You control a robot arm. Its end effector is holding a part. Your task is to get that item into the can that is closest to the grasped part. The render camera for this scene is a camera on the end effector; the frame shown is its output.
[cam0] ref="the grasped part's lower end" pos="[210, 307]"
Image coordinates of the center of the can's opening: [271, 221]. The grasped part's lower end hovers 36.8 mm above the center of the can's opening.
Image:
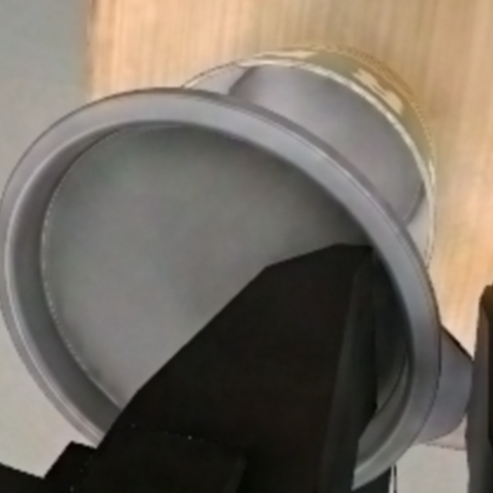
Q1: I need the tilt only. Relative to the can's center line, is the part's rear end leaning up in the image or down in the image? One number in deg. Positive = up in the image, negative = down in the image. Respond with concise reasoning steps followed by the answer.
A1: Leading end at [210, 307]
10 mm back along its center line: [183, 345]
If it were straight, that would be at [185, 342]
The difference has a component of 3.7 px down in the image
At about 6.45 px/mm, that's 3.7 / 6.45 = 0.6 mm
Its rear end leans asin(0.6 / 10) = 3° that way, so its leading end points up in the image
Answer: -3
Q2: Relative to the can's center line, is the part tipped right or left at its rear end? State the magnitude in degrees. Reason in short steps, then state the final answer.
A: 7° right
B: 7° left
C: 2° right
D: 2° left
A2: Leading end at [210, 307]
10 mm back along its center line: [183, 345]
If it were straight, that would be at [185, 342]
The difference has a component of 3.1 px left
At about 7.04 px/mm, that's 3.1 / 7.04 = 0.4 mm
Its rear end leans asin(0.4 / 10) = 2° that way, so its leading end points right
Answer: D
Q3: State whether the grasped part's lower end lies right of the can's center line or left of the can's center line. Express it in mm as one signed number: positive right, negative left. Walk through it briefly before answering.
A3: Leading end at [210, 307], can at [271, 221]
Gap along the axis ≈ 36.8 mm
Pushed straight in, it lands at [272, 221]
Its miss has a component of 1.0 px right
Scale that way ≈ 4.89 px/mm
Offset = 1.0 / 4.89 = 0.2 mm
Answer: 0.2
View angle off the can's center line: 25°
